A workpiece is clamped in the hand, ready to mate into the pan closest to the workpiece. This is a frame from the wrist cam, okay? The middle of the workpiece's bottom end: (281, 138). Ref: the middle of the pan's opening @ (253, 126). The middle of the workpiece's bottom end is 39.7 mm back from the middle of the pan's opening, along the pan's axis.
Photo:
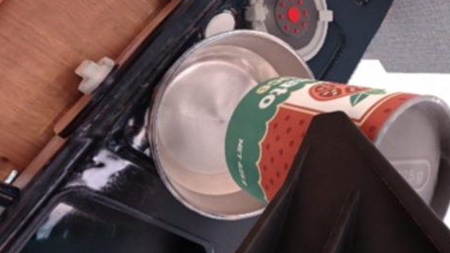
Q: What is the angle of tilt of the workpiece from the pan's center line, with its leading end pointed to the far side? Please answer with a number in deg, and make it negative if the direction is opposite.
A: -1
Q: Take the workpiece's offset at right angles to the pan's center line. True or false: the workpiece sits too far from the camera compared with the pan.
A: False
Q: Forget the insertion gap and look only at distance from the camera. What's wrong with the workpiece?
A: Too close to the camera.
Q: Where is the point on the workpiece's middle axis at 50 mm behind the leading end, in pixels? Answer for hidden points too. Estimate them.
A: (351, 163)
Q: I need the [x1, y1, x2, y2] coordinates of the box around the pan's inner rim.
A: [157, 34, 319, 214]
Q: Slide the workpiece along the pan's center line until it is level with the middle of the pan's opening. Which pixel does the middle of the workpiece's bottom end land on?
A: (243, 128)
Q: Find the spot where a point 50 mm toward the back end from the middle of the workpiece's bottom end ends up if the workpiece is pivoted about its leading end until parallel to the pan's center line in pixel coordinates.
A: (352, 156)
